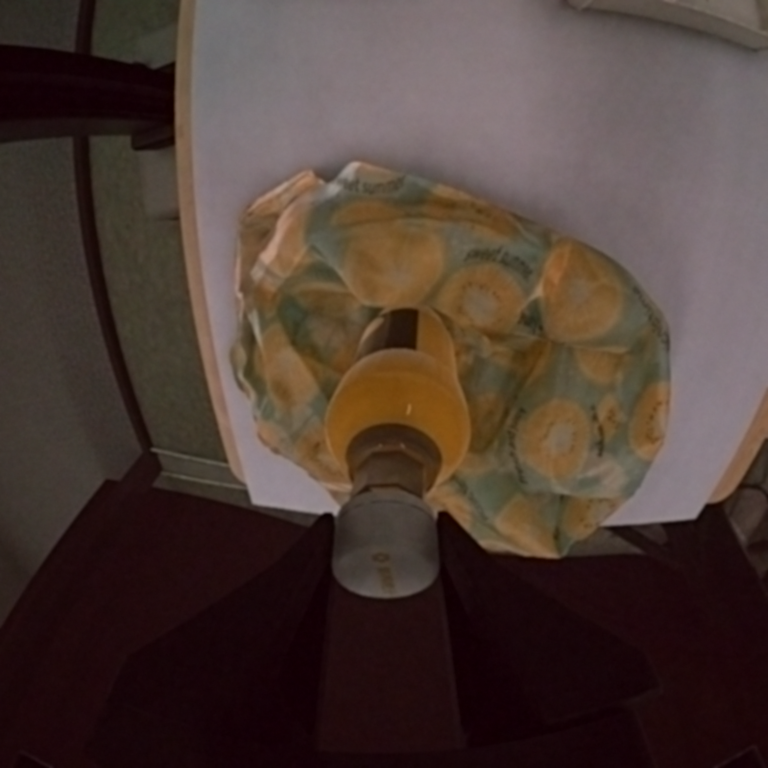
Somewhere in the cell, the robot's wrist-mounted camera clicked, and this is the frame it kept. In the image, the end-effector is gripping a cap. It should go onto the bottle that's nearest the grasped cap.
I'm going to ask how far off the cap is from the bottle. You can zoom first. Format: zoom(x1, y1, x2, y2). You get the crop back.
zoom(320, 460, 500, 640)
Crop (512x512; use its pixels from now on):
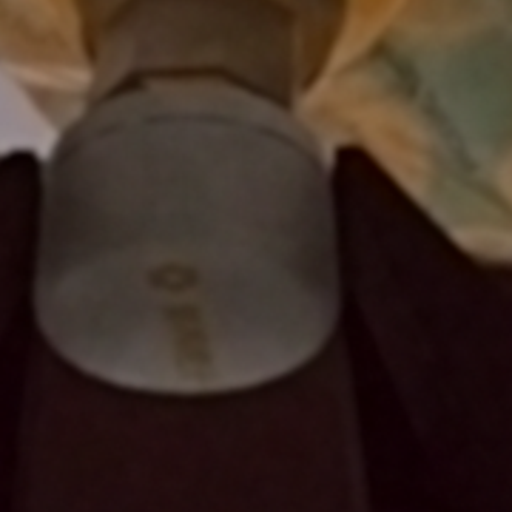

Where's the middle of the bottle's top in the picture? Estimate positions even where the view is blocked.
(192, 141)

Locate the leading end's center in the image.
(187, 180)

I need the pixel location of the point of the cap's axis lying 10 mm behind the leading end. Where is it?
(187, 254)

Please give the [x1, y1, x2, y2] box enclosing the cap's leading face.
[45, 85, 330, 257]

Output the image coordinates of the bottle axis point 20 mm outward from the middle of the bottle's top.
(173, 283)

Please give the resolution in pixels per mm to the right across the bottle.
8.7

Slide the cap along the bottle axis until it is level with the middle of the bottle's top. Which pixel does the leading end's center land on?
(194, 131)

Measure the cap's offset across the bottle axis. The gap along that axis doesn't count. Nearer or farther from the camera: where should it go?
farther

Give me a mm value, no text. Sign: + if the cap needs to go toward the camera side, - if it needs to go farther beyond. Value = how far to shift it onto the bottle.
-1.7

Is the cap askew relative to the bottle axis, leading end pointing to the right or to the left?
Left

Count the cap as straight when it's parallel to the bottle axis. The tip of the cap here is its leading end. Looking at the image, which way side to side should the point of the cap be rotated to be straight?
Right
